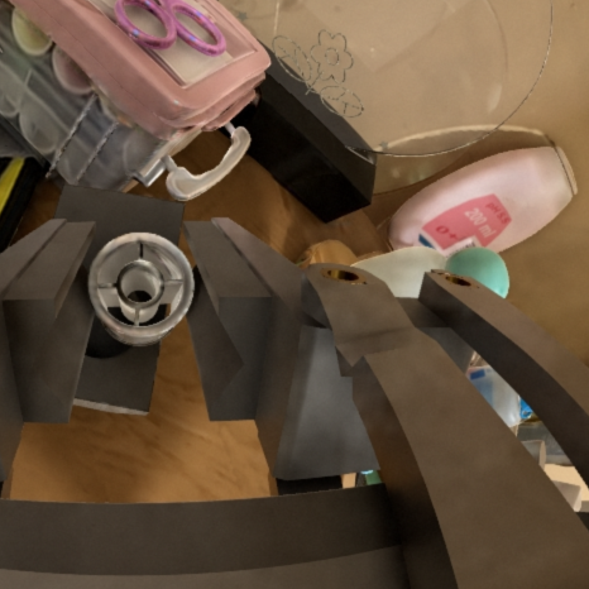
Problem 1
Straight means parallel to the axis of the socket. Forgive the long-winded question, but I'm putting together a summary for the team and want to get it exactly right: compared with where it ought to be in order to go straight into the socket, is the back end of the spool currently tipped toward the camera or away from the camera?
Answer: Toward

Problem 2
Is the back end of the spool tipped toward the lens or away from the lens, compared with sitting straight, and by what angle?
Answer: Toward the lens, 8.4°

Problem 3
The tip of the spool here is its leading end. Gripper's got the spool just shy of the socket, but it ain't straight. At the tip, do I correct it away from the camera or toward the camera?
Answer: Toward

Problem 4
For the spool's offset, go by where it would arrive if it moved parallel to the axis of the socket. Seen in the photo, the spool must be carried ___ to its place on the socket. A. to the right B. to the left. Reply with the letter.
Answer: B

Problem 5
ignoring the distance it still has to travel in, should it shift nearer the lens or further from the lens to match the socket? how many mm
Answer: nearer the lens, 2 mm

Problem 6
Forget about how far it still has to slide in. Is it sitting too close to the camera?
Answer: No

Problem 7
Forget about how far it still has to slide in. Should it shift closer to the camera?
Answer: Yes
